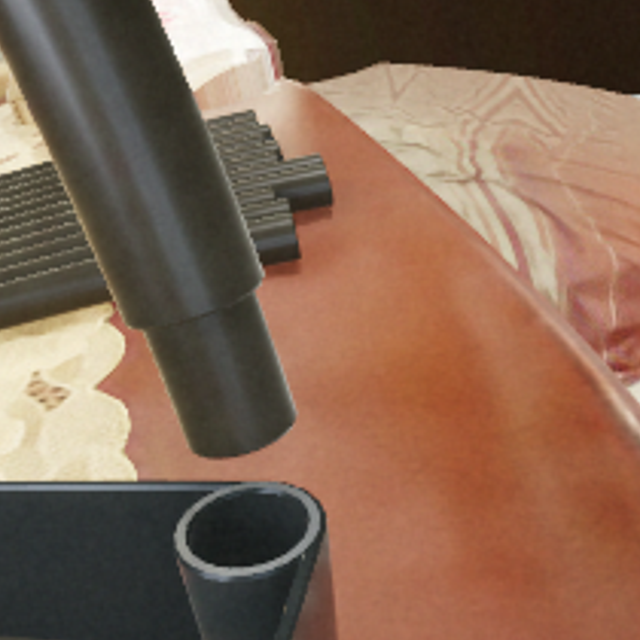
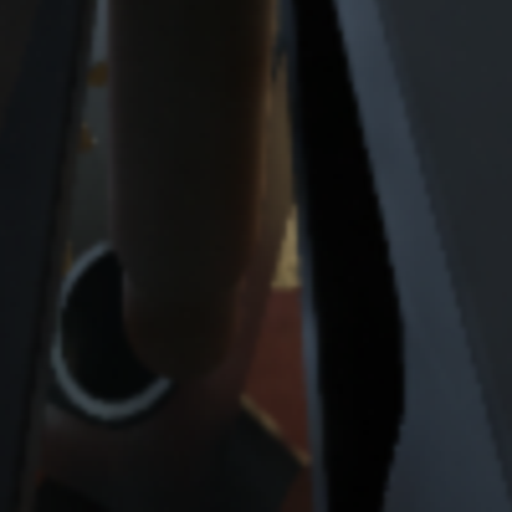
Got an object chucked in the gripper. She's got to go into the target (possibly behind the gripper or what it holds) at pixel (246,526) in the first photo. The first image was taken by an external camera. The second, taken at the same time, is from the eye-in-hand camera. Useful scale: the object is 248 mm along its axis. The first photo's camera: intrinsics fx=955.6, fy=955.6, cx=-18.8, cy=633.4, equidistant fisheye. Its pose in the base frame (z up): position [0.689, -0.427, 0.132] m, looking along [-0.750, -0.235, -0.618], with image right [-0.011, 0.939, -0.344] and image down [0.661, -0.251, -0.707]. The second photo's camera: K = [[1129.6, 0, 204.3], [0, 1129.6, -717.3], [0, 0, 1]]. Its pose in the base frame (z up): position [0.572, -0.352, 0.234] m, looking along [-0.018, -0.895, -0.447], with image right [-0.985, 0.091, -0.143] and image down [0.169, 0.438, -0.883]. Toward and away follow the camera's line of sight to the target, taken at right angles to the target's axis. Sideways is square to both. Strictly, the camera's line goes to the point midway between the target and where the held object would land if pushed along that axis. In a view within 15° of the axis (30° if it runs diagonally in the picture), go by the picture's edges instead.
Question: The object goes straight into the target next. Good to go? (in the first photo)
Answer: Not yet. Tilt the object's top 5.9° right and 9.6° closer to the camera, pivoting on its lower end. Move the object 0.0021 m left and 0.0086 m closer to the camera. Then push it straight in.
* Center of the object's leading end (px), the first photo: (244, 433)
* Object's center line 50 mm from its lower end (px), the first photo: (77, 26)
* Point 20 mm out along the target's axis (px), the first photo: (210, 376)
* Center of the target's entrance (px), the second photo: (120, 321)
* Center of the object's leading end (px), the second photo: (182, 310)
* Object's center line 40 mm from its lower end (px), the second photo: (188, 72)
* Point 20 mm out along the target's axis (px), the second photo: (89, 237)
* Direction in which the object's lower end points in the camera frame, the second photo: [-0.02, 0.93, 0.36]
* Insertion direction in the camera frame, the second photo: [0.14, 0.88, 0.45]
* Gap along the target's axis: 0.0070 m
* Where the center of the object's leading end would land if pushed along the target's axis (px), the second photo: (191, 338)
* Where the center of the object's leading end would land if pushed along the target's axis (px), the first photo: (254, 480)
